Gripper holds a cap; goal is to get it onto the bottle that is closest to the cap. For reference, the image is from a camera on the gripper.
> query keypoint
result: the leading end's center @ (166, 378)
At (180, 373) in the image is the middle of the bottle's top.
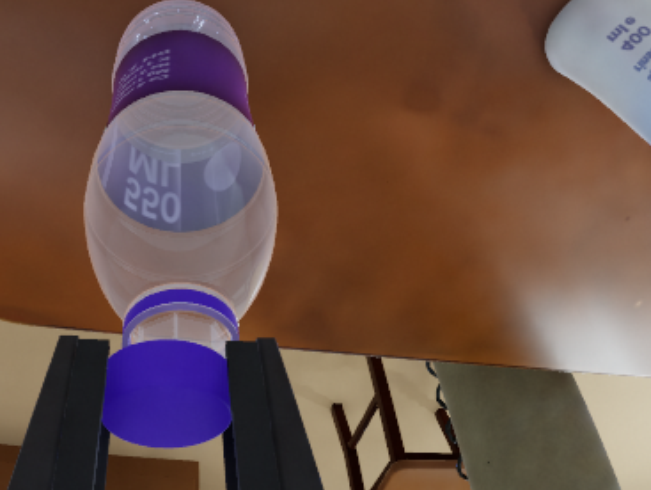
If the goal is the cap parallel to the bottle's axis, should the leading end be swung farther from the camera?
Yes

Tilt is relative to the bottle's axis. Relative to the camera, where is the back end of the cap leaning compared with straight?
Away from the camera

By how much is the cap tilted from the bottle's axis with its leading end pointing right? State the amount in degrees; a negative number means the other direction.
-1

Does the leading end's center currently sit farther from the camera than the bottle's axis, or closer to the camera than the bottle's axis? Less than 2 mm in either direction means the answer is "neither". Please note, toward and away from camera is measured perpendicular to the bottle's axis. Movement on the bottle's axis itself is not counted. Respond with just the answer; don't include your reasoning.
Closer

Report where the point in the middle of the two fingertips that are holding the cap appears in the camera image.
(167, 375)

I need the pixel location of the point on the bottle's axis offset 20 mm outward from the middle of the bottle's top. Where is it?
(179, 438)

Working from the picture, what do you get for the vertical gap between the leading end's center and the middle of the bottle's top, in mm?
4.7 mm

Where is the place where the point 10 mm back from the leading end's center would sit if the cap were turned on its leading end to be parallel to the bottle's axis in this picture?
(165, 411)

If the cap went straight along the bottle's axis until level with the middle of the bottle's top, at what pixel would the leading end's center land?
(167, 363)

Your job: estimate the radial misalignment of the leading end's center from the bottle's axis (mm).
5.0 mm
